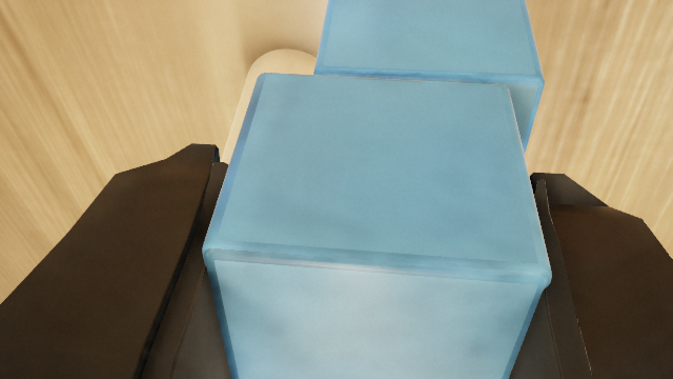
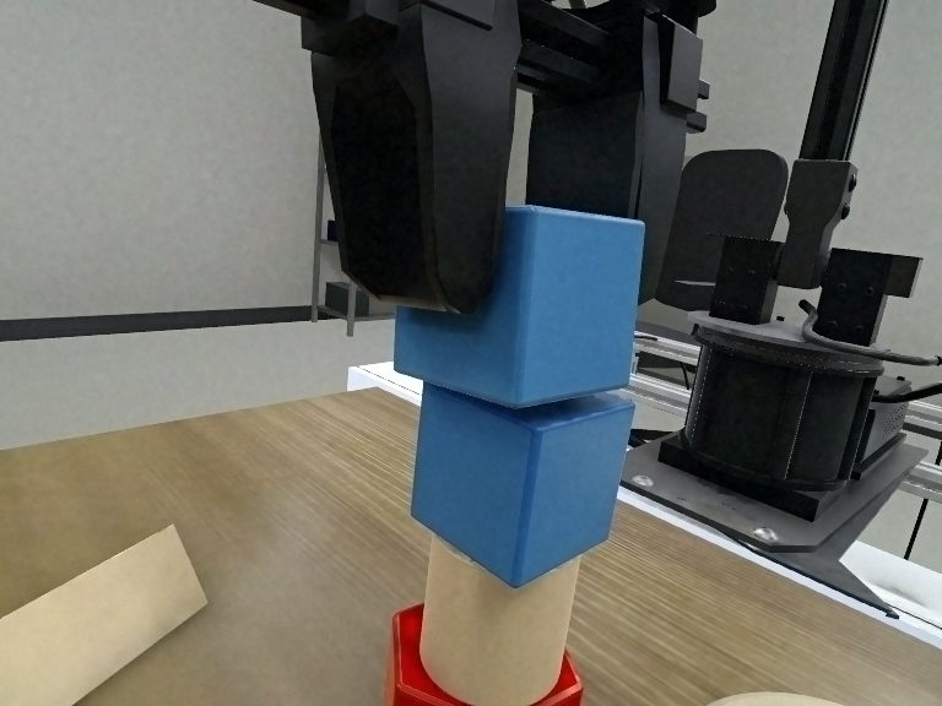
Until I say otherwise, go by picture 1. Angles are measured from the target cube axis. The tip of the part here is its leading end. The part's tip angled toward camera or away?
away

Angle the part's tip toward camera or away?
toward

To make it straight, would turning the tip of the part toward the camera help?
Yes

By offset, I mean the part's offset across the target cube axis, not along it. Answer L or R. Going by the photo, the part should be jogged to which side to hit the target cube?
R

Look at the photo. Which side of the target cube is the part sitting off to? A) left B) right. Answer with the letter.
A
